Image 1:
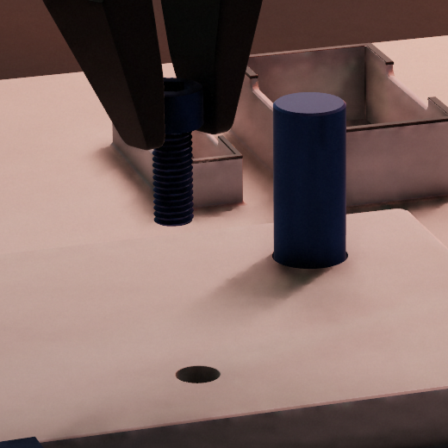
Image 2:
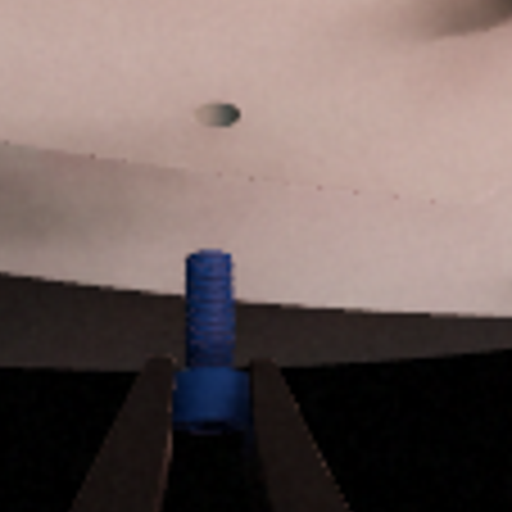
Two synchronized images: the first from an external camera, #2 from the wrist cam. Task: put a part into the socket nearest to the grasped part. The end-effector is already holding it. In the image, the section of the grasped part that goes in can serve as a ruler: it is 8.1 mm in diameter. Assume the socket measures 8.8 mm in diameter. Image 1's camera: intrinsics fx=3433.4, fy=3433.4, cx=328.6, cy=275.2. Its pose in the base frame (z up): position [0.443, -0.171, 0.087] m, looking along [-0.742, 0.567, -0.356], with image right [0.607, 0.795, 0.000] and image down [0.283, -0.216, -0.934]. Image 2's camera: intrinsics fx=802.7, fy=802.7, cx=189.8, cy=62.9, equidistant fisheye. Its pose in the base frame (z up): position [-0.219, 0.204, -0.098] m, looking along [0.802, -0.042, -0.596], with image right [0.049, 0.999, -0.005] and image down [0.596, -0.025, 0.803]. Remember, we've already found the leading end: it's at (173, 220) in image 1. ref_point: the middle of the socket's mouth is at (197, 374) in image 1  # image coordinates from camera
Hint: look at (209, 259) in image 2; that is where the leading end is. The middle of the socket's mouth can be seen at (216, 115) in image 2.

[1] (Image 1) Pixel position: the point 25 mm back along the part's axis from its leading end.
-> (171, 102)
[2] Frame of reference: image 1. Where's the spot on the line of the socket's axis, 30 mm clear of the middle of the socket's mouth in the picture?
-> (195, 236)
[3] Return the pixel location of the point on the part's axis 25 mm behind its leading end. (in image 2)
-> (209, 405)
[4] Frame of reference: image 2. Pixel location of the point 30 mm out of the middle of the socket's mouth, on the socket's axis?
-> (218, 260)
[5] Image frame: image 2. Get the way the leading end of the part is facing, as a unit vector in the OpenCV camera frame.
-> [0.01, -0.80, 0.60]
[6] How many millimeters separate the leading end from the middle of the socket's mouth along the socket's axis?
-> 32.1 mm
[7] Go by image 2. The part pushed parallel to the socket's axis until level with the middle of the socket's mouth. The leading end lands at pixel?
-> (208, 99)
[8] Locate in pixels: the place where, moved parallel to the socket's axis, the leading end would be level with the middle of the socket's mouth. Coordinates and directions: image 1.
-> (176, 367)
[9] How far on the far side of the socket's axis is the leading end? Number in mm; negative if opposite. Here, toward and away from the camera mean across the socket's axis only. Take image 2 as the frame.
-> -5.5
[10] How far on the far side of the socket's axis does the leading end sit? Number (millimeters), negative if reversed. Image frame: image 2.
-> -5.5
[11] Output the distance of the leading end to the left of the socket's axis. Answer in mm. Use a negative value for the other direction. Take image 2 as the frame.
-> 1.6
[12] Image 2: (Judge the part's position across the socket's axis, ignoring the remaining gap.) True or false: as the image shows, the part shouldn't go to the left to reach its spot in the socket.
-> True
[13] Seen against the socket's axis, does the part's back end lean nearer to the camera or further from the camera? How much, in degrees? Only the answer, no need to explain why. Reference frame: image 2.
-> 0°
